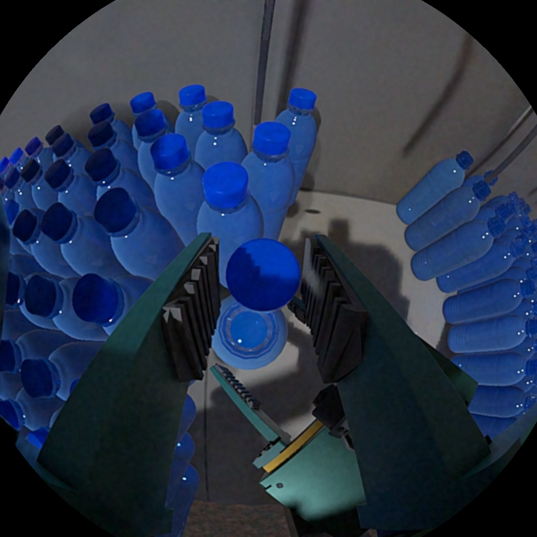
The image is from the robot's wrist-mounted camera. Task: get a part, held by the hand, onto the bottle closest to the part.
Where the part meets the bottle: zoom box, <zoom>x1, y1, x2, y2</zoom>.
<zoom>130, 190, 370, 430</zoom>
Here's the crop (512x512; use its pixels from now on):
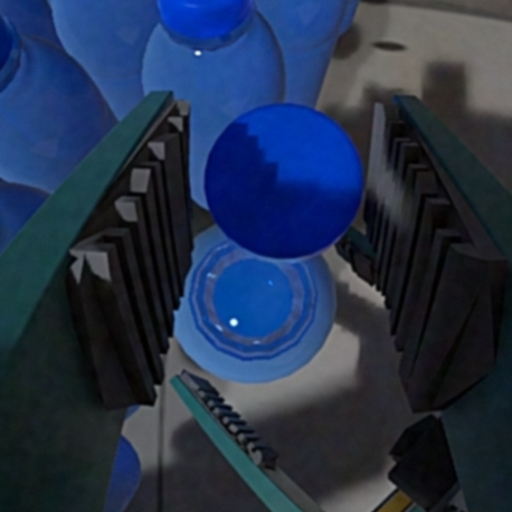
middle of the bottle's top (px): (254,295)
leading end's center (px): (283,191)
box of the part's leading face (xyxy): [211, 122, 355, 264]
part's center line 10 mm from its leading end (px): (283,180)
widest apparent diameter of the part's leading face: 145 px
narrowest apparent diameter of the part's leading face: 141 px
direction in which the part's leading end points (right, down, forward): [-0.03, 0.23, 0.97]
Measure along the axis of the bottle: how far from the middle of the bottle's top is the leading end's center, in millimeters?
Hard to tell when looking along the axis: probably 2 to 13 mm. A look from the side would settle it.
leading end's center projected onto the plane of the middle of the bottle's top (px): (280,200)
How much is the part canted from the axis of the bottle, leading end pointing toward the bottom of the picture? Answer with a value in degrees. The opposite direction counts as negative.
-4
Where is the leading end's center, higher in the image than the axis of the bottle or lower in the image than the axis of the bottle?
higher
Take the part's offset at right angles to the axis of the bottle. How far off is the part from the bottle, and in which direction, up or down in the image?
20.5 mm up
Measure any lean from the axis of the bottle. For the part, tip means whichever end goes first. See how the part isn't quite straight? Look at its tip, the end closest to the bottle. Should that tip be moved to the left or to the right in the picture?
Left
